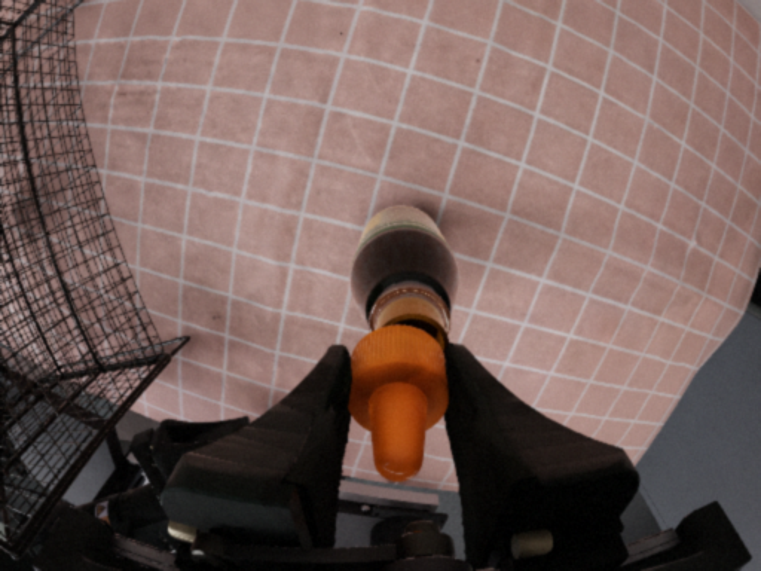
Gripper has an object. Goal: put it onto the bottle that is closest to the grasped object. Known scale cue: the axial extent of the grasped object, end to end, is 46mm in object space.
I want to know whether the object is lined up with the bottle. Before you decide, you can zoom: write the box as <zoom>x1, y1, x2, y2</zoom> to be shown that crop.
<zoom>290, 270, 540, 520</zoom>
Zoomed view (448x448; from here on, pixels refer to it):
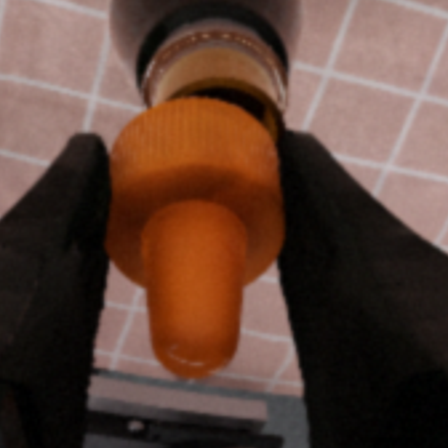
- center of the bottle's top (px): (218, 139)
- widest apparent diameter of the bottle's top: 136 px
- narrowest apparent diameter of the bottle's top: 117 px
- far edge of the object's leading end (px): (197, 234)
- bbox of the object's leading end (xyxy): [108, 96, 277, 234]
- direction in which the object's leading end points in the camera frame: [0.02, -0.38, 0.92]
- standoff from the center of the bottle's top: 3.3 mm
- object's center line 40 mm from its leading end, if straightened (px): (196, 326)
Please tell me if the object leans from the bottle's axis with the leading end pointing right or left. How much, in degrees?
0°
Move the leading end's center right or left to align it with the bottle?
right
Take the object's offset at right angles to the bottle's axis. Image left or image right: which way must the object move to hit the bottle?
Image right
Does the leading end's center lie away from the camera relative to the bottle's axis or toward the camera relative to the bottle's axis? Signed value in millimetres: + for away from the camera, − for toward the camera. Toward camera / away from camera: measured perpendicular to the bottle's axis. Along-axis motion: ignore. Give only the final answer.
4.4
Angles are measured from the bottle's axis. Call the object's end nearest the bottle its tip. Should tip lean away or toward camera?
away
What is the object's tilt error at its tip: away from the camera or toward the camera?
The tip is off by 3° toward the camera.
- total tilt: 3°
